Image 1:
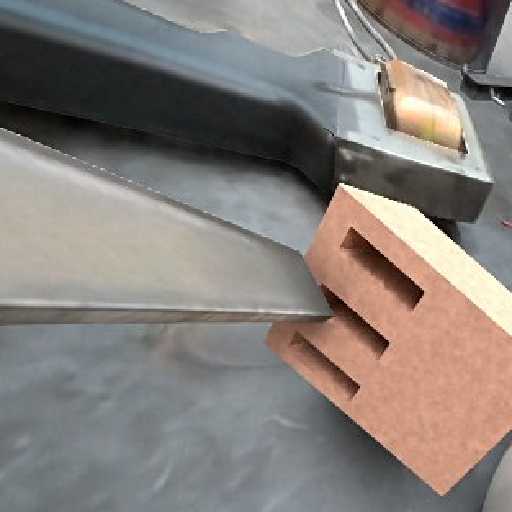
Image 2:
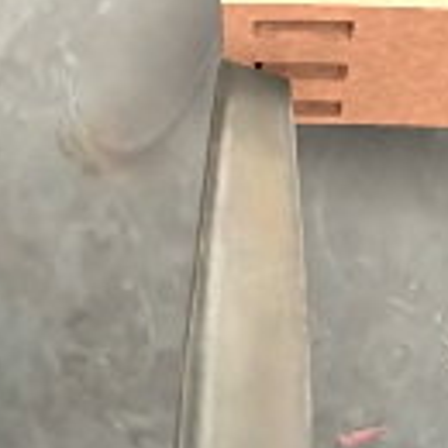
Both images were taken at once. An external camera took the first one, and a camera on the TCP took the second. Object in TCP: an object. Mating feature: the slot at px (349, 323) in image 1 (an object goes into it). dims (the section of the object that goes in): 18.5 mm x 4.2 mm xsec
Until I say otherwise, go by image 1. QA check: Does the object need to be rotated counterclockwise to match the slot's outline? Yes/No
Yes
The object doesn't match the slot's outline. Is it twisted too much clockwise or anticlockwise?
clockwise
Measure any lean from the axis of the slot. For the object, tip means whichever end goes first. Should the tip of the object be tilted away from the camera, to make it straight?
No
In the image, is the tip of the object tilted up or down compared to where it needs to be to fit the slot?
down
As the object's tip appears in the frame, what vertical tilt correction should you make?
Tip tilted up
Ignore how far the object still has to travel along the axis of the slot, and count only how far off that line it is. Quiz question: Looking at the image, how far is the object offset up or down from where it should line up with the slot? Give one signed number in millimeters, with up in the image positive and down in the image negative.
+10 mm
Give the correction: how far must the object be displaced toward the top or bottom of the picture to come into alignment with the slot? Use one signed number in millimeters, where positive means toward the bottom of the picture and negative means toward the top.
+10 mm
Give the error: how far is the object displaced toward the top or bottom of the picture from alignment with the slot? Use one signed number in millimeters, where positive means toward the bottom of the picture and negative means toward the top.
-10 mm
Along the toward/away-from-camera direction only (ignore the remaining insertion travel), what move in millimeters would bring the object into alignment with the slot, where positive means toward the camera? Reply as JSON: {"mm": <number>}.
{"mm": 5}
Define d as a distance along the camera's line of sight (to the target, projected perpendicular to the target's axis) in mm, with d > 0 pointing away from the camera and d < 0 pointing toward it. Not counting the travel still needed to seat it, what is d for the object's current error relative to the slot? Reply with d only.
5
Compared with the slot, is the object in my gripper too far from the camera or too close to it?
It's too far from the camera.
